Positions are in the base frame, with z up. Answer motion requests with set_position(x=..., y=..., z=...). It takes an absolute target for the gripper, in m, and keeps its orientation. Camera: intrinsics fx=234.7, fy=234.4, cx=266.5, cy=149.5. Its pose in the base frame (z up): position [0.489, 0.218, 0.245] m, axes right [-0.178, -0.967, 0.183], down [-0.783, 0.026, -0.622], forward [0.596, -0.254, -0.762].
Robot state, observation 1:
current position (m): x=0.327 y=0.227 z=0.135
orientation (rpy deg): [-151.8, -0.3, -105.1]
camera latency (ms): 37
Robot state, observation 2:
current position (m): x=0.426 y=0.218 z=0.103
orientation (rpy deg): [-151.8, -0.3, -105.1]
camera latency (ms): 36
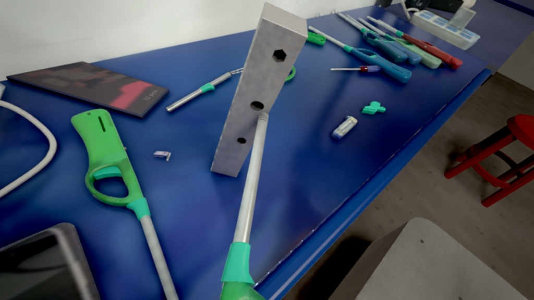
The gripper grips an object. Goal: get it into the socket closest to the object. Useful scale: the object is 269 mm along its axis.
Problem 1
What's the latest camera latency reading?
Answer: 36 ms
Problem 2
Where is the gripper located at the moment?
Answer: x=0.426 y=0.218 z=0.103
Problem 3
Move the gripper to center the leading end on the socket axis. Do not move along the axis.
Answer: set_position(x=0.428, y=0.225, z=0.109)
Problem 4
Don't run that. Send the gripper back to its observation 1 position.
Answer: set_position(x=0.327, y=0.227, z=0.135)
